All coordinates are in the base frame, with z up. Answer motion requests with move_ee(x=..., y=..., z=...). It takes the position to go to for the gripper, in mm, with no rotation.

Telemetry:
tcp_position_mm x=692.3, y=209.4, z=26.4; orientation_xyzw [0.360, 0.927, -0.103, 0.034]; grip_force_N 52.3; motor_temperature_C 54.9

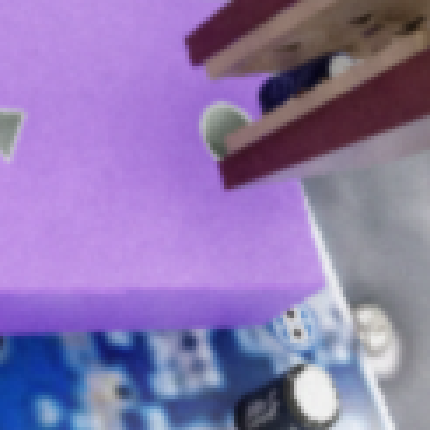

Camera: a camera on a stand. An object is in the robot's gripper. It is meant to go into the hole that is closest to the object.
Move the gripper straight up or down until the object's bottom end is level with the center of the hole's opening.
move_ee(x=692.3, y=209.4, z=17.7)

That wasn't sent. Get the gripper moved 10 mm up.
move_ee(x=692.3, y=209.4, z=36.4)
